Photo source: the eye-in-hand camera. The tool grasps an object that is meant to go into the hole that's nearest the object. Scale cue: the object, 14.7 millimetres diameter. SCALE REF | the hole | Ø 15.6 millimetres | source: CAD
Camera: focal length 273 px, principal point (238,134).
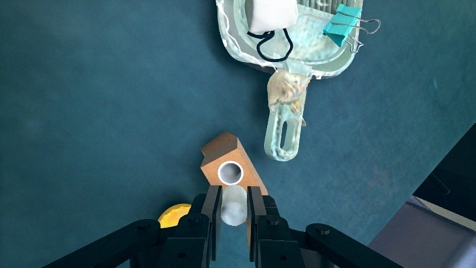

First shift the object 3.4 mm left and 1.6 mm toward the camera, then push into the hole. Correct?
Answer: Not yet. Tilt the object's rear end 6 degrees toward the camera, pivoting on its leading end. Then make that move, and slide it straight in.
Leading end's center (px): (234,194)
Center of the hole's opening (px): (230,173)
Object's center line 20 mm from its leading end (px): (233,213)
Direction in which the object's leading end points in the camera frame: [0.00, -0.30, 0.95]
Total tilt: 6 degrees
